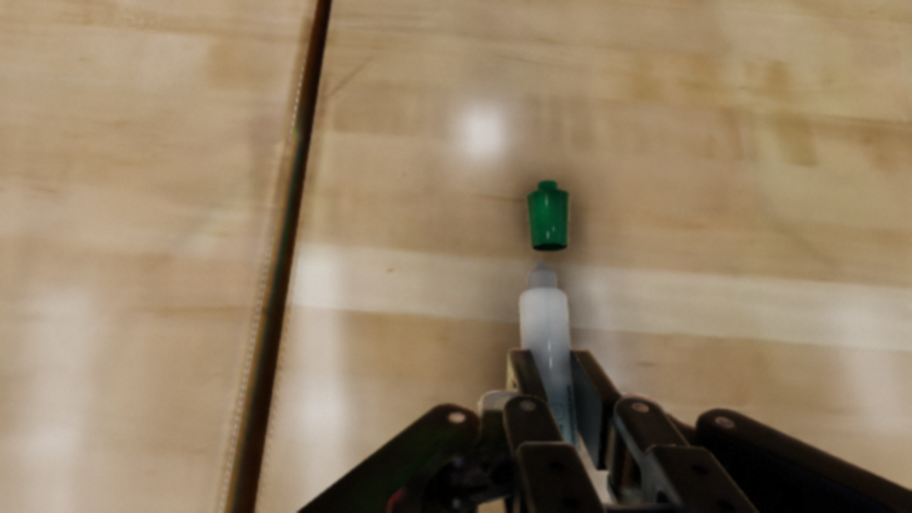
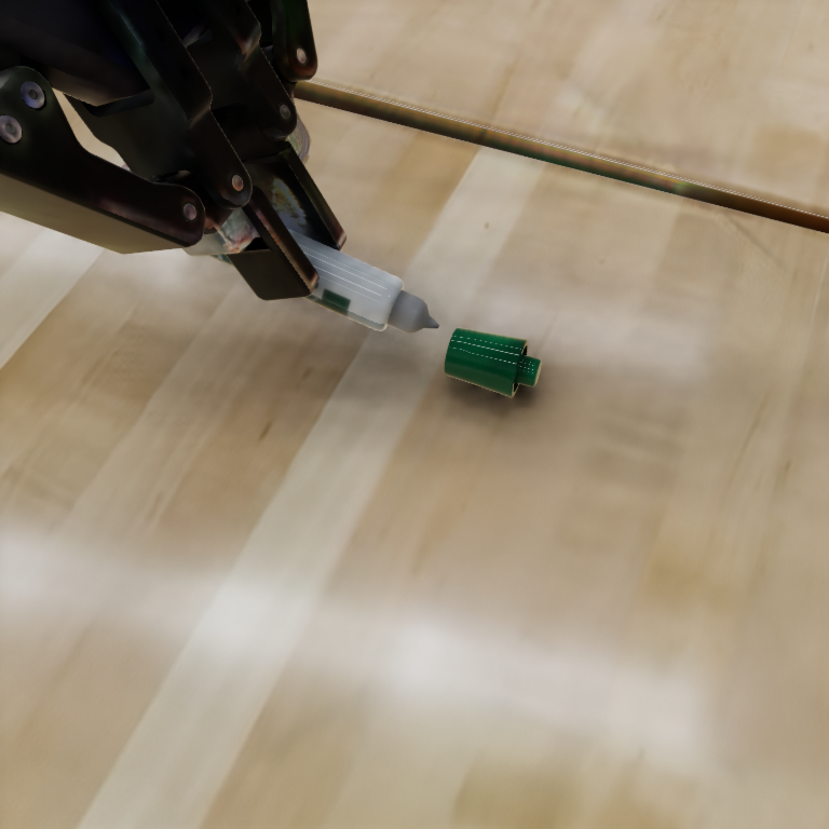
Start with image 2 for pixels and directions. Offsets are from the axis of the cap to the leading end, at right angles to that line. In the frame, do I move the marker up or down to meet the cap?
down

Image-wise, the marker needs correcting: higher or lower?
Lower

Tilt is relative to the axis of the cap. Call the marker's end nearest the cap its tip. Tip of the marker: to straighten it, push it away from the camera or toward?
Toward

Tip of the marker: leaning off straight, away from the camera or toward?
Away

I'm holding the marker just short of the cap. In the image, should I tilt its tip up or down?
Up

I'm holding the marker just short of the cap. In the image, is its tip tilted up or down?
Down
